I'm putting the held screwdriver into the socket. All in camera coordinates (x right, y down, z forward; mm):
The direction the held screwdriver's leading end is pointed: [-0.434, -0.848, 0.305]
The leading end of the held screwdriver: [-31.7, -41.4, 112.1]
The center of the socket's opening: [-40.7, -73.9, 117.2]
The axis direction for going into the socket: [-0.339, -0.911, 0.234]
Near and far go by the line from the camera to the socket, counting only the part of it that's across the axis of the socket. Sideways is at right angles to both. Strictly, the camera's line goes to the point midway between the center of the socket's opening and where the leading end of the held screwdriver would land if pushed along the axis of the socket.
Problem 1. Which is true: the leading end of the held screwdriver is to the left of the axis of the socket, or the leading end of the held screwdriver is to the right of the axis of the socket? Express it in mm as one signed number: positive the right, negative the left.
-2.4

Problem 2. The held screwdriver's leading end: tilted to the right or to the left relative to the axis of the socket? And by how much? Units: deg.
5.7° left

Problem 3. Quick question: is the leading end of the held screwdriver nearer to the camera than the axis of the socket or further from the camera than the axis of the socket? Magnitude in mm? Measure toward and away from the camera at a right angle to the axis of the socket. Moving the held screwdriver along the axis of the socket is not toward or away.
3.2 mm further

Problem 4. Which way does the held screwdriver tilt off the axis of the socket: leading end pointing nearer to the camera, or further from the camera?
Further
